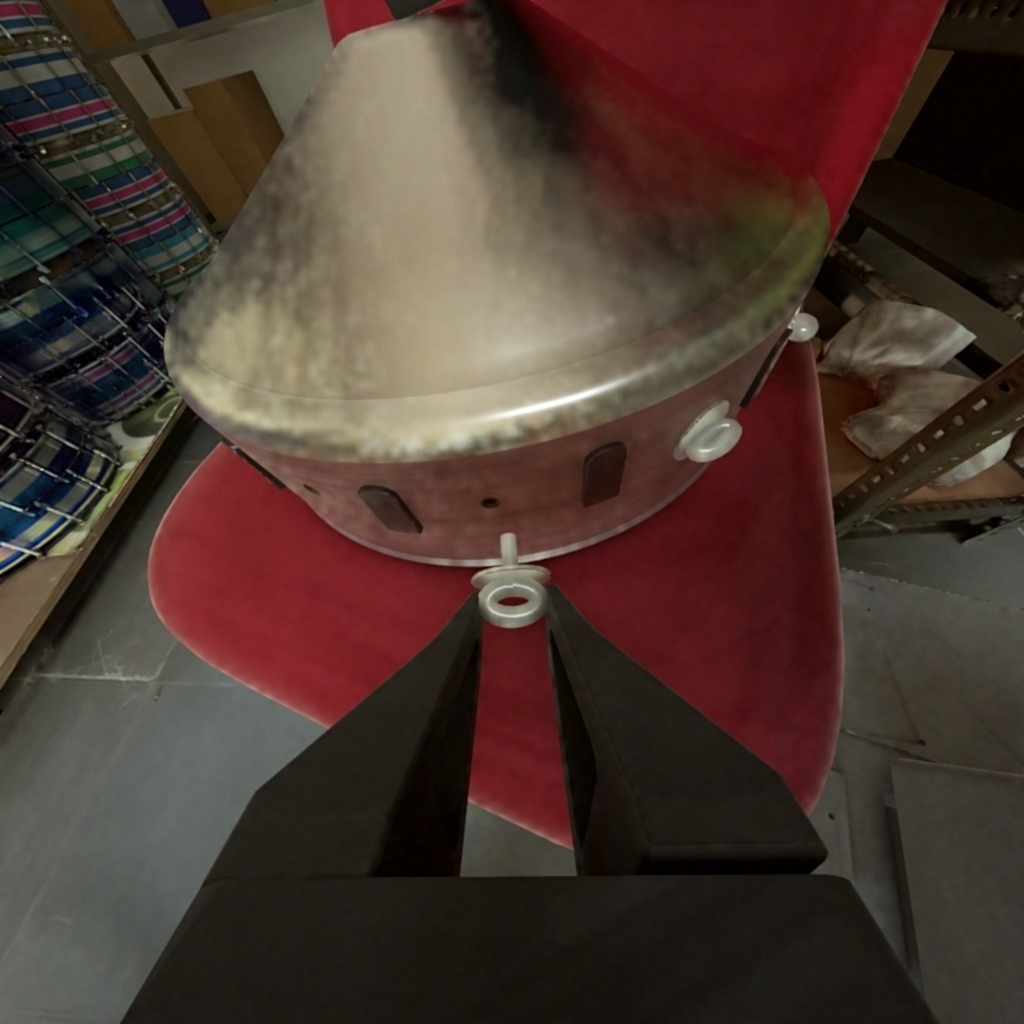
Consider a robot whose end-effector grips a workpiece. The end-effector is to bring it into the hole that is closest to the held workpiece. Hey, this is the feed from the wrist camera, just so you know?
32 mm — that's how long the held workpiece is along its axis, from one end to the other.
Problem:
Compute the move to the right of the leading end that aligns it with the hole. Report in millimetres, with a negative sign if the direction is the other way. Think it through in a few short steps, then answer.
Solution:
Leading end at (508, 536), hole at (490, 503)
Gap along the axis ≈ 14.5 mm
Pushed straight in, it lands at (505, 503)
Its miss has a component of 15.5 px to the right
Scale that way ≈ 2.59 px/mm
Offset = 15.5 / 2.59 = 6.0 mm
Final answer: -6.0
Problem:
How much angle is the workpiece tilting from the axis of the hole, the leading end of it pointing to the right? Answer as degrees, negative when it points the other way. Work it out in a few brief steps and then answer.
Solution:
Leading end at (508, 536)
30 mm back along its center line: (514, 622)
If it were straight, that would be at (513, 620)
The difference has a component of 1.1 px to the right
At about 3.14 px/mm, that's 1.1 / 3.14 = 0.4 mm
Its tail end leans asin(0.4 / 30) = 1° that way, so its leading end points to the left
Final answer: -1
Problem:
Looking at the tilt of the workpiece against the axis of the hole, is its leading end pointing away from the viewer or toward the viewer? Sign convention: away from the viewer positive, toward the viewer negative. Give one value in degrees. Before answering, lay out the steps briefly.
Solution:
If it were straight, the workpiece would be seen about 62° from end-on
It's seen about 67° from end-on
Its tail end leans 67 - 62 = 5° away from the viewer, so its leading end points toward the viewer
Final answer: -5
